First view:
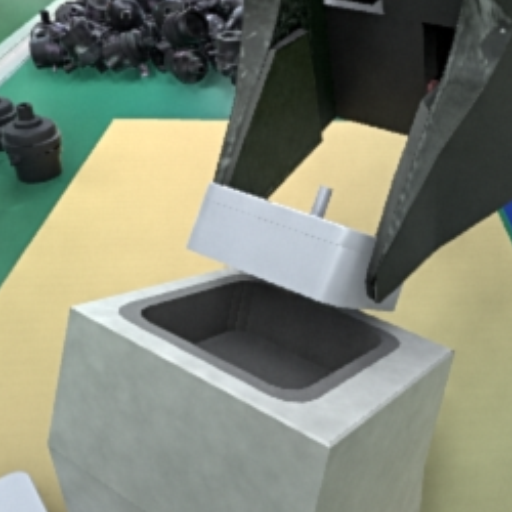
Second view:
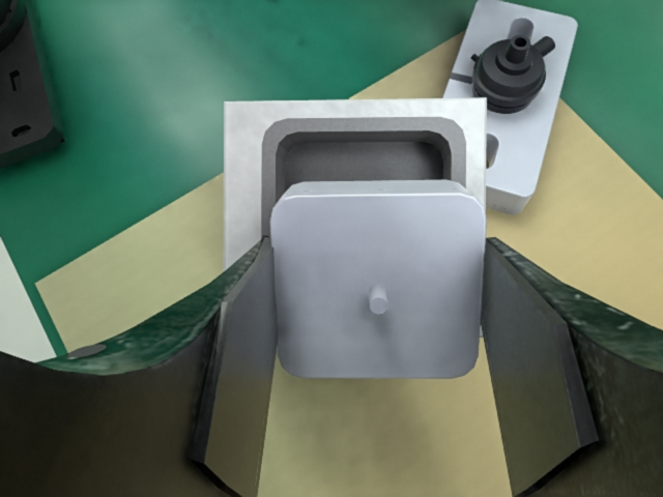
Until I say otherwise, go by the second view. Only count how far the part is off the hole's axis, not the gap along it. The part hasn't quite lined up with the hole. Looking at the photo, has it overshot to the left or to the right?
It has overshot to the right.

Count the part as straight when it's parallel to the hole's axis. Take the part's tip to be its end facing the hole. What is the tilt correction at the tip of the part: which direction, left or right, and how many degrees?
Right, 2°

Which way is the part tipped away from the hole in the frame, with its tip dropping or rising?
rising

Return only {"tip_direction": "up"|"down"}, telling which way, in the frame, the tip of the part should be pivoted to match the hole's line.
{"tip_direction": "down"}

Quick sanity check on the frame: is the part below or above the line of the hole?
Below

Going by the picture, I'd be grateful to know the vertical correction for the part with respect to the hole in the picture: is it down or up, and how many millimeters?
Up, 16 mm
